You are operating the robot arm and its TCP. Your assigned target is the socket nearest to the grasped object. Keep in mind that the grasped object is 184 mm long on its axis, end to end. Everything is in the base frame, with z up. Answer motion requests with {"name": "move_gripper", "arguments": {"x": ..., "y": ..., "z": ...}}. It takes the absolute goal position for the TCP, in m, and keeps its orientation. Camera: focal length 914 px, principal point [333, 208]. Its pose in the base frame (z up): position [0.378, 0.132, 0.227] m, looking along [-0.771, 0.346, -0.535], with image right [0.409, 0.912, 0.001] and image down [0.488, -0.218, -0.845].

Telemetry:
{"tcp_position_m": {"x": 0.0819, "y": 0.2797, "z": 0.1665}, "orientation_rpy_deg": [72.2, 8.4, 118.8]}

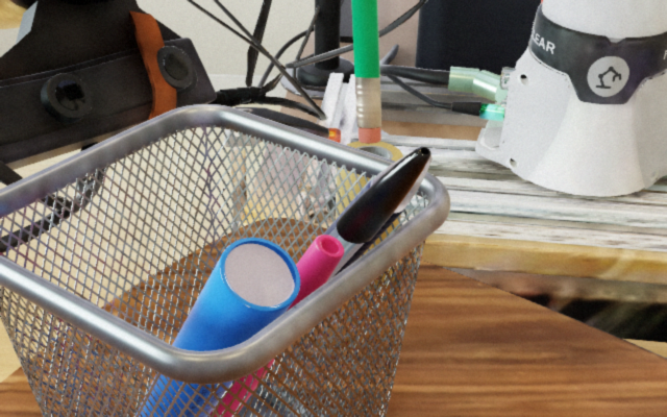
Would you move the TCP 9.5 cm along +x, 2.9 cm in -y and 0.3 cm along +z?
{"name": "move_gripper", "arguments": {"x": 0.1769, "y": 0.2507, "z": 0.1695}}
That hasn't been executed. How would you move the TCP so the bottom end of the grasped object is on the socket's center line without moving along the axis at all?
{"name": "move_gripper", "arguments": {"x": 0.0818, "y": 0.2798, "z": 0.1665}}
